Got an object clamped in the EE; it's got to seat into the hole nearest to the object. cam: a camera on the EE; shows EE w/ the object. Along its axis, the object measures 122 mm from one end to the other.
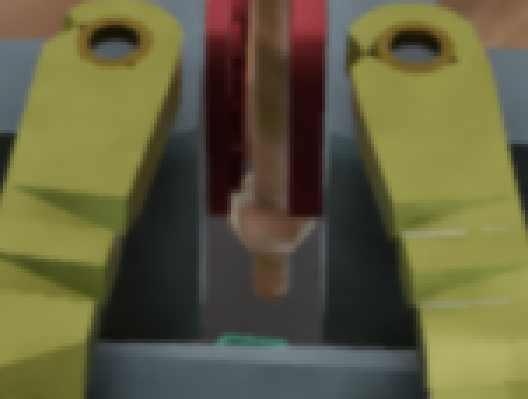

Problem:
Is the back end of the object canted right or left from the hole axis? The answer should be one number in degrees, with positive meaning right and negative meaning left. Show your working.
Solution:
Leading end at (271, 286)
30 mm back along its center line: (272, 98)
If it were straight, that would be at (300, 71)
The difference has a component of 24.3 px left
At about 8.32 px/mm, that's 24.3 / 8.32 = 2.9 mm
Its back end leans asin(2.9 / 30) = 6° that way, so its leading end points right
So: -6

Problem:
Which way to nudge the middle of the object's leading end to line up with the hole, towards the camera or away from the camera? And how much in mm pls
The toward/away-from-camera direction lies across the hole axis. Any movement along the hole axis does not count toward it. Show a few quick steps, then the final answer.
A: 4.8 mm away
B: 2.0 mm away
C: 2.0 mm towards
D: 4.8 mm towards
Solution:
Leading end at (271, 286), hole at (254, 369)
Gap along the axis ≈ 15.5 mm
Pushed straight in, it lands at (256, 392)
Its miss has a component of 22.2 px towards the camera
Scale that way ≈ 4.61 px/mm
Offset = 22.2 / 4.61 = 4.8 mm
So: A

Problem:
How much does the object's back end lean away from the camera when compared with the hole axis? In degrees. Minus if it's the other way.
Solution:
-12
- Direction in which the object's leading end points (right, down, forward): [0.01, 0.88, 0.47]
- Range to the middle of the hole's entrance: 26.9 cm
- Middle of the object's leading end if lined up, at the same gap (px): (269, 265)
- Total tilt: 14°
